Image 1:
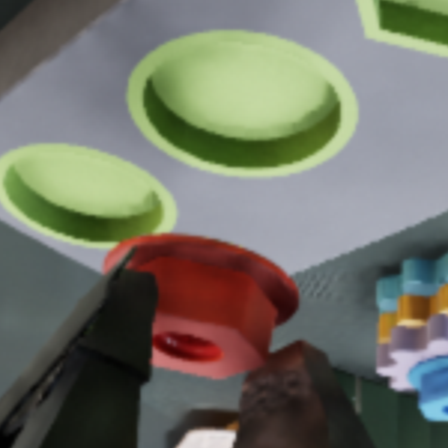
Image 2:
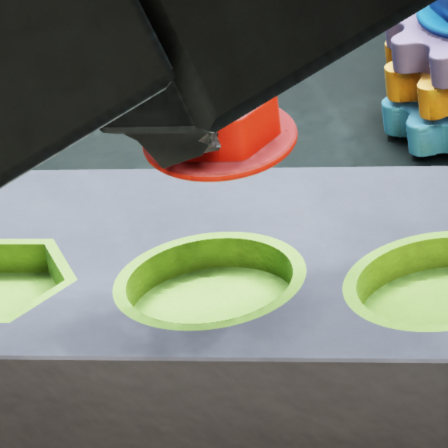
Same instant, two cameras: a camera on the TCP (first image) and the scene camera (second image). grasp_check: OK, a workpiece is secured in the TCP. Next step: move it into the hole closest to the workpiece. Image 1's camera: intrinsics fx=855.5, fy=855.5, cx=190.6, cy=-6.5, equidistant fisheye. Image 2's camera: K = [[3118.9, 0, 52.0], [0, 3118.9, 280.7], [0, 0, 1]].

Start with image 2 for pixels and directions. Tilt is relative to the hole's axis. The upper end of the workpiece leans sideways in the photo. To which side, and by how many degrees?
Right, 2°
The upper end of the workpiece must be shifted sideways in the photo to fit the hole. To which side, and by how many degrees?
Left, 2°
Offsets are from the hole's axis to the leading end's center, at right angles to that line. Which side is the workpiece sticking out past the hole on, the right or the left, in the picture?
right
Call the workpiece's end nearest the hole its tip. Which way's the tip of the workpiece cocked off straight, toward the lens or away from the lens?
Away
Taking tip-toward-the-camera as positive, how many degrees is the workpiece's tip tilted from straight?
-3 degrees
